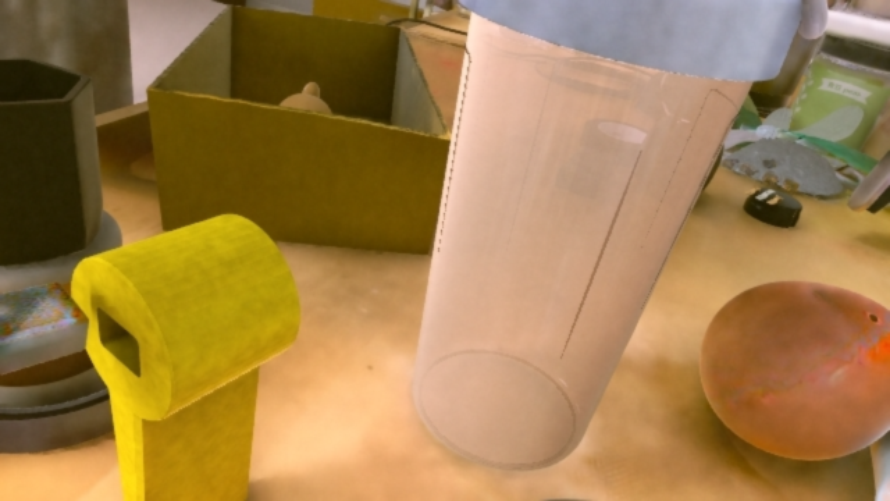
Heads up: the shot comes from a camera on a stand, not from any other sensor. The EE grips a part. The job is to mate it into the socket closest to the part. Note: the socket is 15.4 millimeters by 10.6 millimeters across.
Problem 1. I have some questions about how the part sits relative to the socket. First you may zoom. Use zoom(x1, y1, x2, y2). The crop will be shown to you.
zoom(0, 240, 220, 460)
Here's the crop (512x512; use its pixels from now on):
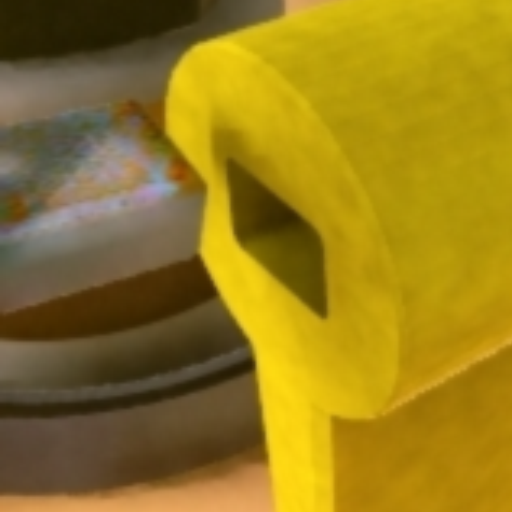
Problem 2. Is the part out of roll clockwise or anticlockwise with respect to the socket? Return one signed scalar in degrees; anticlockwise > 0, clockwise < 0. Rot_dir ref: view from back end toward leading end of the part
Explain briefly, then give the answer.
Across its leading end, its midline runs from (168, 212) to (176, 136)
Matched to the socket, that would run from (171, 216) to (173, 132)
So it's rolled about 8° clockwise
=> -8
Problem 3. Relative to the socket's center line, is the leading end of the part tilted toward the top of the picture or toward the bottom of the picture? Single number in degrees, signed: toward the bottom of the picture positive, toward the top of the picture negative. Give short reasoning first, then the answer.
Leading end at (172, 174)
10 mm back along its center line: (43, 207)
If it were straight, that would be at (47, 221)
The difference has a component of 15.0 px toward the top of the picture
At about 12.29 px/mm, that's 15.0 / 12.29 = 1.2 mm
Its back end leans asin(1.2 / 10) = 7° that way, so its leading end points toward the bottom of the picture
=> 7
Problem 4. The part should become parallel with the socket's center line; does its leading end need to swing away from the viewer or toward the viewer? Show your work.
If it were straight, the part would be seen about 71° from end-on
It's seen about 69° from end-on
Its back end leans 71 - 69 = 2° toward the viewer, so its leading end points away from the viewer
=> Toward
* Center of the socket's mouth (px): (276, 237)
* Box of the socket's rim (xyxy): [224, 151, 328, 325]
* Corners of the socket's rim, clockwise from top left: (224, 151), (322, 234), (328, 325), (233, 241)
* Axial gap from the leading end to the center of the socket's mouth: 5.4 mm
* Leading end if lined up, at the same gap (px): (216, 263)
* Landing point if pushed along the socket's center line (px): (234, 151)
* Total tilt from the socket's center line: 7°
